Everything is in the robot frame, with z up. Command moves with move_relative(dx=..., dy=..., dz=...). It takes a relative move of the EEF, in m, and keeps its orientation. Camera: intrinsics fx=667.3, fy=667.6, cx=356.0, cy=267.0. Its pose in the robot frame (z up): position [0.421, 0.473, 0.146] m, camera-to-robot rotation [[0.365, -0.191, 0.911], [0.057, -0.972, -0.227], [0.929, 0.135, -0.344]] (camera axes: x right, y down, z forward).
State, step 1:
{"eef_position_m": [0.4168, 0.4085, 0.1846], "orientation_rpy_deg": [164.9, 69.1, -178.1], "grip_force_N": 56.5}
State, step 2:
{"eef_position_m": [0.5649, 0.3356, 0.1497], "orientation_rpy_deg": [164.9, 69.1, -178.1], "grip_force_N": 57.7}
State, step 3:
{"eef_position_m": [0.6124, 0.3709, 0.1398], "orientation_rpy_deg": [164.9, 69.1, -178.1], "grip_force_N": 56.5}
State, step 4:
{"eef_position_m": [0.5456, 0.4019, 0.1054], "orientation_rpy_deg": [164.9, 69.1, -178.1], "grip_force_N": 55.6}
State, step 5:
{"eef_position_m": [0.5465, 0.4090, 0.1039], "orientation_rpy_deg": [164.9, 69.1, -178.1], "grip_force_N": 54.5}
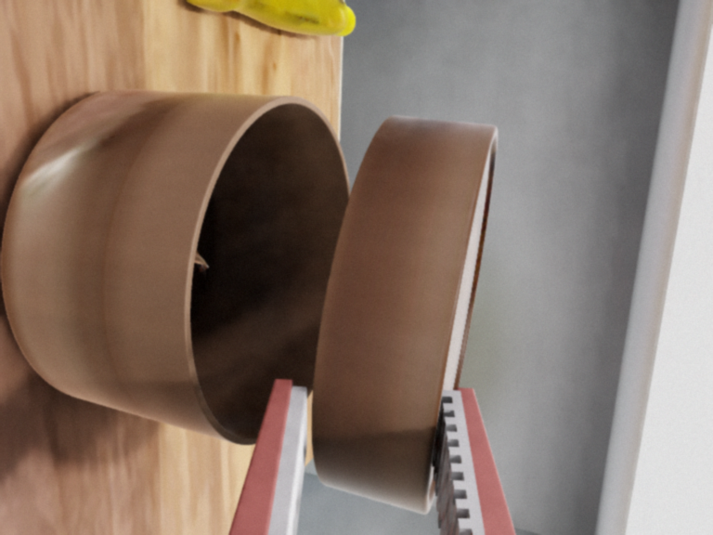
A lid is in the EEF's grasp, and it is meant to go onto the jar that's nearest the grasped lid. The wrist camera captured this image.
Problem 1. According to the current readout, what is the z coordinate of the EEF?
0.1039
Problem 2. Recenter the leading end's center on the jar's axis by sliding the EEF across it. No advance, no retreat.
move_relative(dx=0.0016, dy=0.0036, dz=0.0000)
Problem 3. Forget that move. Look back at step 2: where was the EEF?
[0.5649, 0.3356, 0.1497]
